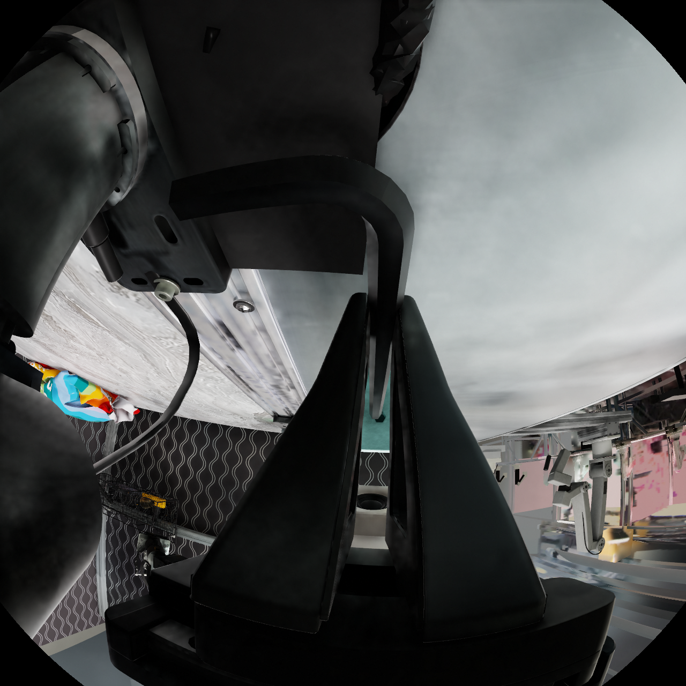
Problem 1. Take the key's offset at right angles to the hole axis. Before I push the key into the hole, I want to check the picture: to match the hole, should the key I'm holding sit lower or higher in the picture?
lower

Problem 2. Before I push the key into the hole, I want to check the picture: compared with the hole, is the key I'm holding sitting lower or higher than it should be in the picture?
higher

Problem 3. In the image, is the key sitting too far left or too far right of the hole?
Left

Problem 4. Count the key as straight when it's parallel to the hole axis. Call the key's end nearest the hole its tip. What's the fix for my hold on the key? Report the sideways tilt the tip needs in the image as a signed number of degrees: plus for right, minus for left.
3°
